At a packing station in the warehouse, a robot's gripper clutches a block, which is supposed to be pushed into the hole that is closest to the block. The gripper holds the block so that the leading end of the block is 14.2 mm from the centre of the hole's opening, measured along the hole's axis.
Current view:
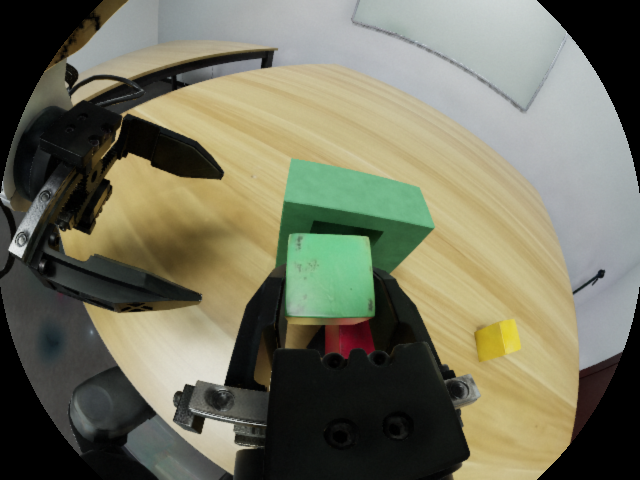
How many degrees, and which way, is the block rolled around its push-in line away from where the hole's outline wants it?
8° counterclockwise.

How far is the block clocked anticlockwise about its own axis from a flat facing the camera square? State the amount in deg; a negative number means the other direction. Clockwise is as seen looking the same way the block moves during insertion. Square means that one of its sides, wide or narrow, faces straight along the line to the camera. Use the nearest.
-7

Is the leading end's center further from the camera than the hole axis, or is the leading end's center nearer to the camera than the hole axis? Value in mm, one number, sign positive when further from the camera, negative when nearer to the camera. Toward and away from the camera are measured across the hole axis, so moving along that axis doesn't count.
-18.0

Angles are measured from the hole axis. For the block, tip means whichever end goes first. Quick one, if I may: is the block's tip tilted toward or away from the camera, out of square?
Toward

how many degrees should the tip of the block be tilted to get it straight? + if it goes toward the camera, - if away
-9°

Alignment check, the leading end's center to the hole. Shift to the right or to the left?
right
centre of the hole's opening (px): (340, 246)
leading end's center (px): (325, 250)
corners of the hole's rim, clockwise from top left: (313, 220), (384, 231), (359, 265), (301, 258)
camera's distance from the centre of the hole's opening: 14.6 cm
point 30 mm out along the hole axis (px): (341, 288)
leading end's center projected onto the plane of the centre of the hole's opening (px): (325, 230)
